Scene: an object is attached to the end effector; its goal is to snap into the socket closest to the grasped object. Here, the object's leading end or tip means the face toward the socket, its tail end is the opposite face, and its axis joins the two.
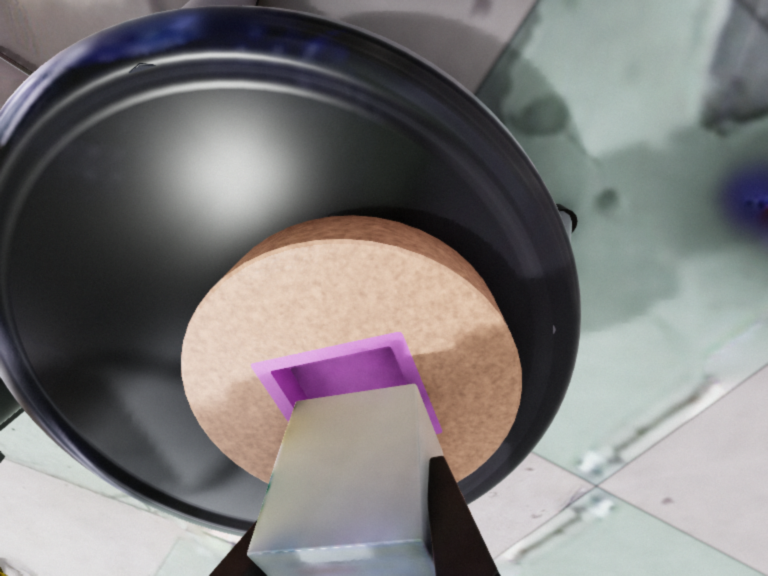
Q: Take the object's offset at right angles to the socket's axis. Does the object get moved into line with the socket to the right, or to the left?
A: left
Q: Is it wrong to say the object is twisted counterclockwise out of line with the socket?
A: Yes
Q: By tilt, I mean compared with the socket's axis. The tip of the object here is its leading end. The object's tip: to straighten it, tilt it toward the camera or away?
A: Away, by 4°.
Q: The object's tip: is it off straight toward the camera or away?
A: Toward, by 4°.
